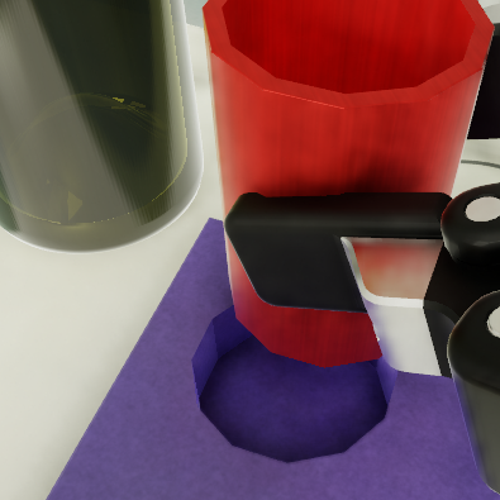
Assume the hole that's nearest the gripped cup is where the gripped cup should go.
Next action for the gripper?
Move the gripped cup 6.6 mm left and 17.0 mm towards the camera. Then guide it straight in.
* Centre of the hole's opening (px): [294, 366]
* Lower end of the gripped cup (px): [328, 283]
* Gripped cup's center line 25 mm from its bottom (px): [334, 205]
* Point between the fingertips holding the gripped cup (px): [287, 163]
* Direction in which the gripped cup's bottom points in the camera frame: [-0.05, 0.61, 0.79]
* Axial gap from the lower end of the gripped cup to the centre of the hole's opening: 8.8 mm
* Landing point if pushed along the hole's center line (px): [326, 306]
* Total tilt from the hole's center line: 1 degree
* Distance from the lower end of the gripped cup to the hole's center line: 18.3 mm
